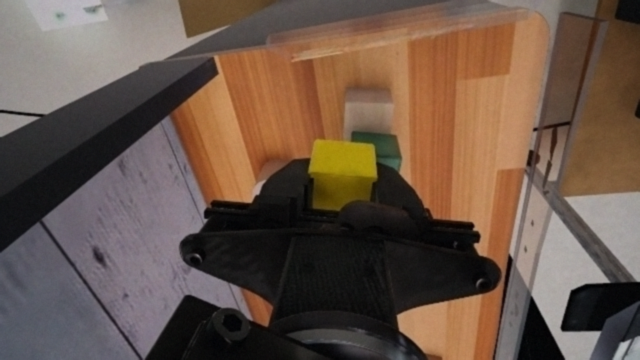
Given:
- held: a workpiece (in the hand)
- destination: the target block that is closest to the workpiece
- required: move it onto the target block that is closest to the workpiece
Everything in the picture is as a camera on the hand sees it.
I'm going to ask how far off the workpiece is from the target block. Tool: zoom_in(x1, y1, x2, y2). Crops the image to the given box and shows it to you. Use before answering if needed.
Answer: zoom_in(250, 30, 450, 230)
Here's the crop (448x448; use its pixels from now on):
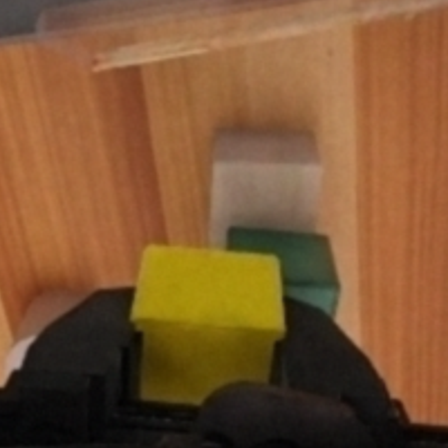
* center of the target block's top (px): [276, 331]
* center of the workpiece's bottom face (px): [206, 303]
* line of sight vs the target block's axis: 31.9°
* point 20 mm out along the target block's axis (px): [279, 377]
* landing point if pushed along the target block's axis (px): [208, 271]
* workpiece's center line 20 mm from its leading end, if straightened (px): [203, 352]
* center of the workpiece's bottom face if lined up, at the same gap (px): [278, 365]

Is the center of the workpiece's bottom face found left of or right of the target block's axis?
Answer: left

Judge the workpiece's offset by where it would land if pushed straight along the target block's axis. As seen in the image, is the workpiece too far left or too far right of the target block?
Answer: Too far left

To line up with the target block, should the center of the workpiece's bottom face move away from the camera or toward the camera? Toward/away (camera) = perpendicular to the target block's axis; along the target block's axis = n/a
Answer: away

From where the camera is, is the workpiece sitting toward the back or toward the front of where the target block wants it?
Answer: front

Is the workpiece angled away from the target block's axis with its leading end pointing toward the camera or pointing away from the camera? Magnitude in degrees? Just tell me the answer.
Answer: toward, 0.9°

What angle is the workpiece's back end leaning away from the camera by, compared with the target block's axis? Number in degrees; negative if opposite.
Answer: 0.9
